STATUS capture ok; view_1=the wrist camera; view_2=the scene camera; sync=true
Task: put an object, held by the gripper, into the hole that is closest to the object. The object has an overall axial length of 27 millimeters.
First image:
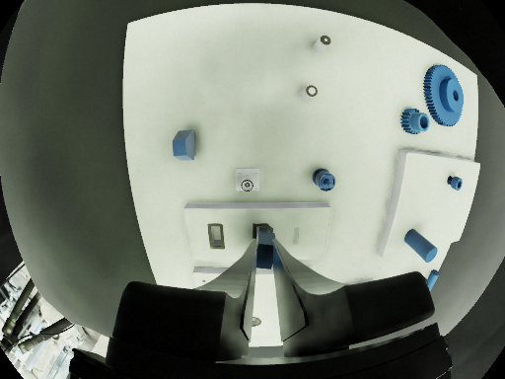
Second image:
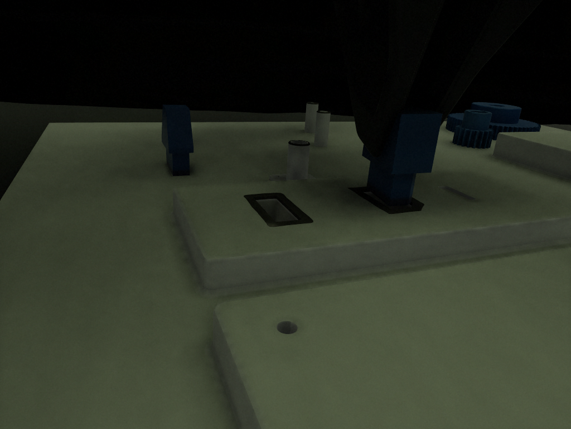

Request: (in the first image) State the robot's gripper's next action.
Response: It's lined up and straight, so guide it straight in.
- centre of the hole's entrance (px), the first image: [262, 236]
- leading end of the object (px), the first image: [263, 236]
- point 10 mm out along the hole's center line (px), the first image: [263, 243]
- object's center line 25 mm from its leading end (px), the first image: [264, 255]
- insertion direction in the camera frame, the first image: [-0.01, -0.32, 0.95]
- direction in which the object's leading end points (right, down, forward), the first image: [0.00, -0.32, 0.95]
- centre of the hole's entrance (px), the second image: [388, 198]
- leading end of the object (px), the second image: [389, 196]
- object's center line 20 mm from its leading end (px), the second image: [398, 131]
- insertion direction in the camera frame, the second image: [-0.06, 0.93, 0.37]
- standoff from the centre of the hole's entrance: 0.5 mm
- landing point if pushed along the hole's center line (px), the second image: [388, 197]
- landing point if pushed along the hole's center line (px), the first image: [263, 236]
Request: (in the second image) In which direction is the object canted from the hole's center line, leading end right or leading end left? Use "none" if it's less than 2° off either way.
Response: none
